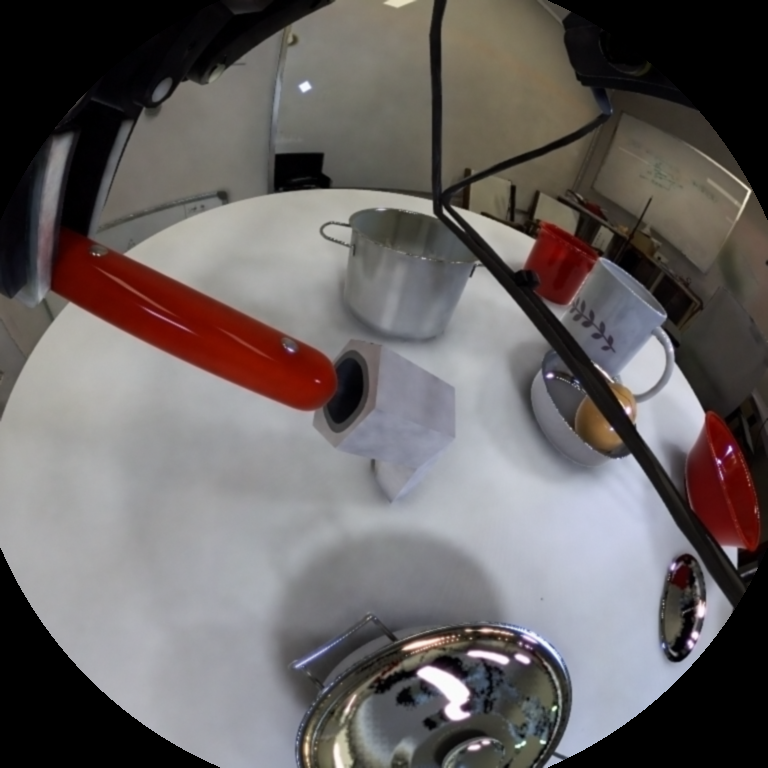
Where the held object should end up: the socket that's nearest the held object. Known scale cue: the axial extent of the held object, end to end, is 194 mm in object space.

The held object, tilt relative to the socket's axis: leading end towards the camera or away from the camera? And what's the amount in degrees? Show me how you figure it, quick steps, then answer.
Leading end at (332, 389)
50 mm back along its center line: (150, 308)
If it were straight, that would be at (148, 310)
The difference has a component of 0.5 px away from the camera
At about 0.82 px/mm, that's 0.5 / 0.82 = 0.6 mm
Its back end leans asin(0.6 / 50) = 1° that way, so its leading end points towards the camera
Final answer: Towards, 1°

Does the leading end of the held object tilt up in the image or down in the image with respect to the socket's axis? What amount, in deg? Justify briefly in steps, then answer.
Leading end at (332, 389)
50 mm back along its center line: (150, 308)
If it were straight, that would be at (148, 310)
The difference has a component of 2.9 px up in the image
At about 4.71 px/mm, that's 2.9 / 4.71 = 0.6 mm
Its back end leans asin(0.6 / 50) = 1° that way, so its leading end points down in the image
Final answer: Down, 1°

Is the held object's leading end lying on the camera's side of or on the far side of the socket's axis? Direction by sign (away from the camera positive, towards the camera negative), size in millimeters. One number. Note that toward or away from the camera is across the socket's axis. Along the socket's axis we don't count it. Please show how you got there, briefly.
Leading end at (332, 389), socket at (343, 389)
Gap along the axis ≈ 5.2 mm
Pushed straight in, it lands at (347, 395)
Its miss has a component of 6.7 px towards the camera
Scale that way ≈ 1.83 px/mm
Offset = 6.7 / 1.83 = 3.7 mm
Final answer: -3.7

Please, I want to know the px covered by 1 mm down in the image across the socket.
3.5

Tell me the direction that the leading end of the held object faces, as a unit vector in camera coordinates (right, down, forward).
[0.72, 0.35, 0.60]

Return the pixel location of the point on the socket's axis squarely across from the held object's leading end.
(328, 383)
